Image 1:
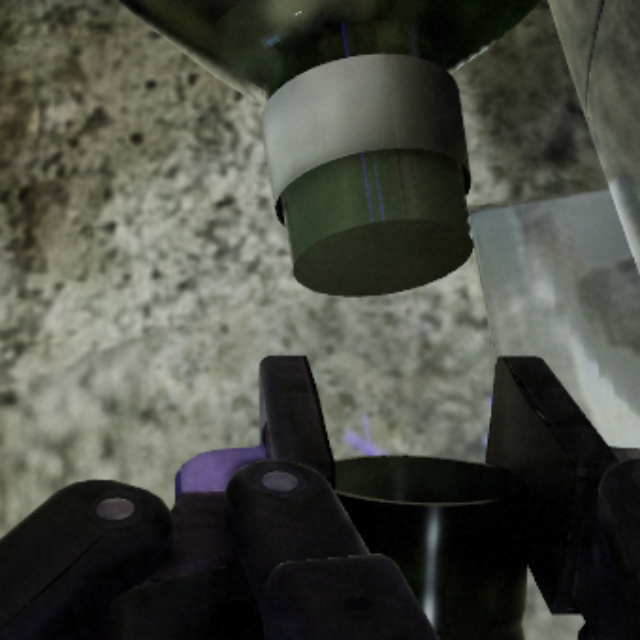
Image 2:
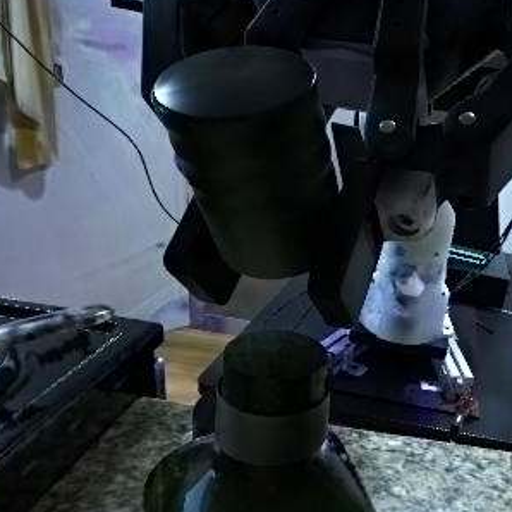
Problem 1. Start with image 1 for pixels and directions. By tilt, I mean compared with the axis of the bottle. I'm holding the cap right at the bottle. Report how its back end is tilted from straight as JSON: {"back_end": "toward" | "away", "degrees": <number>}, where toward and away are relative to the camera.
{"back_end": "away", "degrees": 26}

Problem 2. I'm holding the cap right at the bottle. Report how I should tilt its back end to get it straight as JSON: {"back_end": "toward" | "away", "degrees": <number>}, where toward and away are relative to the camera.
{"back_end": "toward", "degrees": 26}

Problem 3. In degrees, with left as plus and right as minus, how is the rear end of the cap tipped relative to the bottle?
+10°

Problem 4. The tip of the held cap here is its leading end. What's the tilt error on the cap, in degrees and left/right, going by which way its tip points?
10° right
